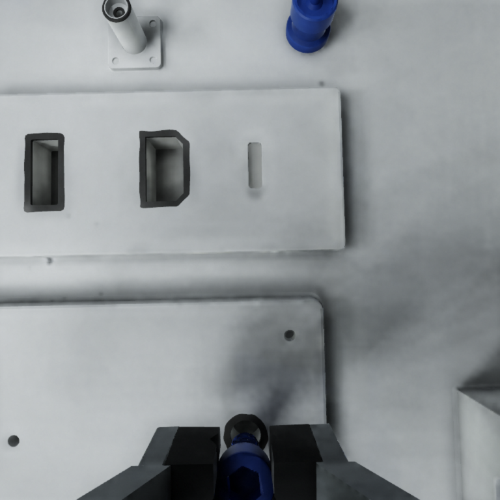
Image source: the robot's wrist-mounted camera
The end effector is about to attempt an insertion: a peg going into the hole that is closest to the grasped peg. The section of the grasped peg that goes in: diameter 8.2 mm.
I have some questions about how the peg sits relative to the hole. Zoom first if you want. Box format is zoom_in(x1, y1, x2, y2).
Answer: zoom_in(200, 370, 330, 500)
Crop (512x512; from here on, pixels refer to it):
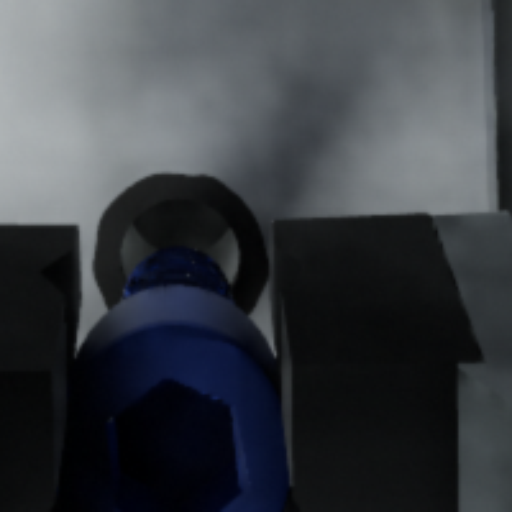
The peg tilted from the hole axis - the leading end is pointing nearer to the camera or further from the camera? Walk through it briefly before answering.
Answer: Leading end at [177, 306]
20 mm back along its center line: [175, 402]
If it were straight, that would be at [171, 488]
The difference has a component of 80.4 px nearer to the camera
At about 17.44 px/mm, that's 80.4 / 17.44 = 4.6 mm
Its rear end leans asin(4.6 / 20) = 13° that way, so its leading end points further from the camera
Answer: further
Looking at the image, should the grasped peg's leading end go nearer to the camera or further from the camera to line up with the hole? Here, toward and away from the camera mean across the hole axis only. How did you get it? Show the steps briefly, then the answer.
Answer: Leading end at [177, 306], hole at [179, 259]
Gap along the axis ≈ 1.8 mm
Pushed straight in, it lands at [177, 293]
Its miss has a component of 34.1 px further from the camera
Scale that way ≈ 13.65 px/mm
Offset = 34.1 / 13.65 = 2.5 mm
Answer: nearer
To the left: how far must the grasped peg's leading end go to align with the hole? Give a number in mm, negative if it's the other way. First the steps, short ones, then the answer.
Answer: Leading end at [177, 306], hole at [179, 259]
Gap along the axis ≈ 1.8 mm
Pushed straight in, it lands at [177, 293]
Its miss has a component of 0.8 px to the left
Scale that way ≈ 13.34 px/mm
Offset = 0.8 / 13.34 = 0.1 mm
Answer: -0.1
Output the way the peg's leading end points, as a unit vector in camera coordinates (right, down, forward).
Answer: [-0.01, 0.27, 0.96]
